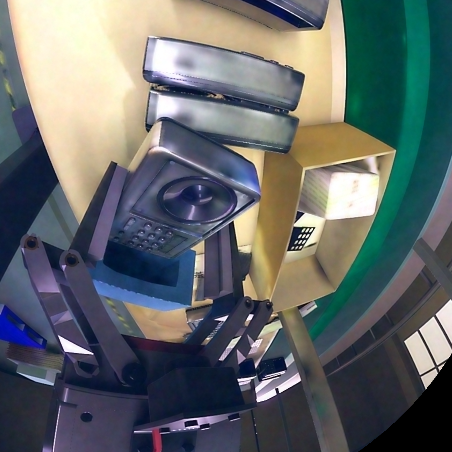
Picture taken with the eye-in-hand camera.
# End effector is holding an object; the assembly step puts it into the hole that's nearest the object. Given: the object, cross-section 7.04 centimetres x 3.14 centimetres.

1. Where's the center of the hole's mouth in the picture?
(144, 262)
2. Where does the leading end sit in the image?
(138, 236)
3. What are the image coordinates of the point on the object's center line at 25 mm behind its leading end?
(149, 224)
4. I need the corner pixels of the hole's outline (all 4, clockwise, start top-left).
(110, 232), (180, 257), (176, 289), (101, 266)
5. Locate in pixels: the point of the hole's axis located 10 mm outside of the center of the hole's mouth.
(148, 259)
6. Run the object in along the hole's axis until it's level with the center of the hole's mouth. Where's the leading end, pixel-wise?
(132, 241)
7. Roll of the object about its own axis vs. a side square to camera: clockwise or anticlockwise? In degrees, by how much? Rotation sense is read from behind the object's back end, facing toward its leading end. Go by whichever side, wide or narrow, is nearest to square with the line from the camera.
30° anticlockwise
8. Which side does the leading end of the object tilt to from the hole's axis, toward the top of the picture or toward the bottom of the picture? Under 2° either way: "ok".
ok
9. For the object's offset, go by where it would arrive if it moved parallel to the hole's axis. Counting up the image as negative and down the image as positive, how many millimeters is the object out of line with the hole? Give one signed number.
-19 mm
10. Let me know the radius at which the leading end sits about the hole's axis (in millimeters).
22
